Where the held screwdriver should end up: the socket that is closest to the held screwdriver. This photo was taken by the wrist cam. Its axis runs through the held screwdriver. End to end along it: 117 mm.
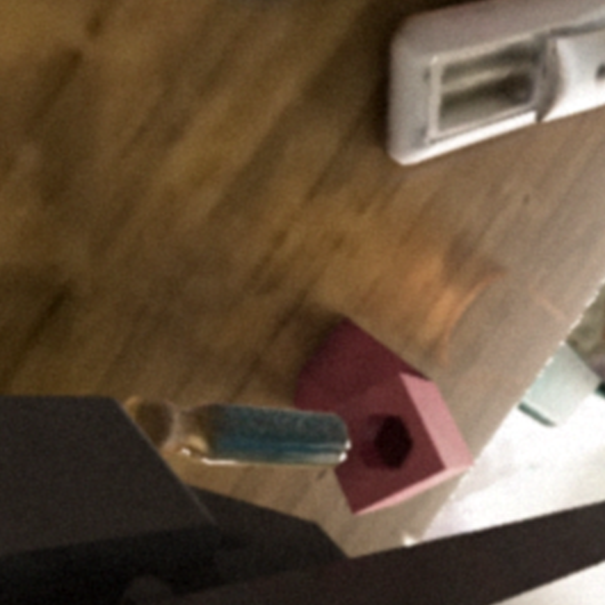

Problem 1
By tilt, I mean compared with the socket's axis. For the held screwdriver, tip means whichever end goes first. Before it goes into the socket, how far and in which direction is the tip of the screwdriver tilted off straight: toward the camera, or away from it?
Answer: 27° toward the camera

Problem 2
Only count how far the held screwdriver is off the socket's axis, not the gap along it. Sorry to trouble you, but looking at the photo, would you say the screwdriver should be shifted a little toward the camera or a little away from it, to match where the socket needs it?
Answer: toward

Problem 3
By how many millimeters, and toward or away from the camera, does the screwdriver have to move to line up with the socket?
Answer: 6.1 mm toward the camera.

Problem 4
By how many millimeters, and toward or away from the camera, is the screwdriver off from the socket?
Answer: 6.1 mm away from the camera.

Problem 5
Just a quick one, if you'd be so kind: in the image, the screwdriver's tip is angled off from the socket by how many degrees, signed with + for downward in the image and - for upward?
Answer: +3°

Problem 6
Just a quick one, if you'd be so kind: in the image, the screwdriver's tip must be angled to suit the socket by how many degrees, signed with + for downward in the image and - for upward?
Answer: -3°

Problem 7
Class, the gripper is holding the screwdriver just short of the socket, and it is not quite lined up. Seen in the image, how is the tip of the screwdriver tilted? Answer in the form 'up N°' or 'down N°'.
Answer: down 3°
